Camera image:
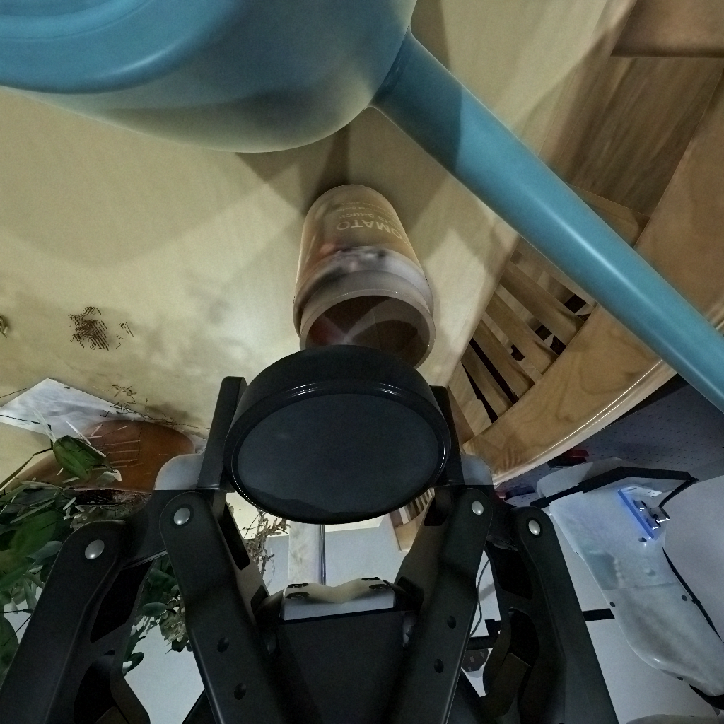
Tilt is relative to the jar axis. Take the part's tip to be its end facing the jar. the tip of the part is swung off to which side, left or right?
left

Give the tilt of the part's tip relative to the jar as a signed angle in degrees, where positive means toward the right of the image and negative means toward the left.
-2°

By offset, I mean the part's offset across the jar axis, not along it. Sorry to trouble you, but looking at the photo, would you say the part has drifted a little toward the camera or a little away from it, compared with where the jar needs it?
toward

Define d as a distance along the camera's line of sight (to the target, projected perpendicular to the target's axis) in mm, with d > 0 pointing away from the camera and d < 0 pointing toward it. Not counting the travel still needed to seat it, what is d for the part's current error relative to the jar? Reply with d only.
-1

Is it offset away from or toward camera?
Toward

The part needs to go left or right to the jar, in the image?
Right

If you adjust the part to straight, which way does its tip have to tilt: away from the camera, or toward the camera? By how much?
Toward the camera, 14 degrees

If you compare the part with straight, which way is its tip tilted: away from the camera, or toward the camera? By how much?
Away from the camera, 14 degrees

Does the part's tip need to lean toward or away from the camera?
It needs to lean toward the camera.
